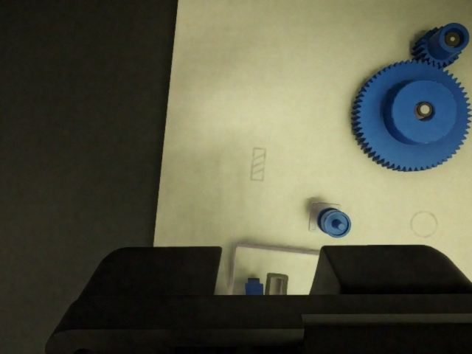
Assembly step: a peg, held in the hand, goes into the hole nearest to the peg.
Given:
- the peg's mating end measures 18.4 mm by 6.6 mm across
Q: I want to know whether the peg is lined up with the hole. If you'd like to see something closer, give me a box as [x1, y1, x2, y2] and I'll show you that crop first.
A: [190, 230, 290, 330]
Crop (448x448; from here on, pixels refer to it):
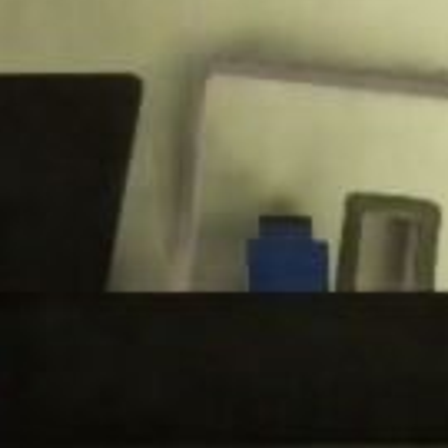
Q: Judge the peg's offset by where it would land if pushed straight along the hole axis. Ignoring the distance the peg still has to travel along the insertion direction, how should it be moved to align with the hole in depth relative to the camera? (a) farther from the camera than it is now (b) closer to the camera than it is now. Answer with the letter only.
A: a
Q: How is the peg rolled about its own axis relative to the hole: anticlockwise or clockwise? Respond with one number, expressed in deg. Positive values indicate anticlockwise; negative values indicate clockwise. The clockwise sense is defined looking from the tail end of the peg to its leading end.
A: 5
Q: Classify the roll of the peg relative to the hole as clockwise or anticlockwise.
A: Anticlockwise
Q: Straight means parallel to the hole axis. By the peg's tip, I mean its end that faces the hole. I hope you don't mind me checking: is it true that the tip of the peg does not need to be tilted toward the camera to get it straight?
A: Yes
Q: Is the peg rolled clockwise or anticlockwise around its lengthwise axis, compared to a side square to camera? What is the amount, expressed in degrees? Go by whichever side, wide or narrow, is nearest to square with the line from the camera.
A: 4 degrees clockwise
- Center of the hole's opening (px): [384, 293]
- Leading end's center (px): [283, 286]
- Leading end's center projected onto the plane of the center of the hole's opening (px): [283, 282]
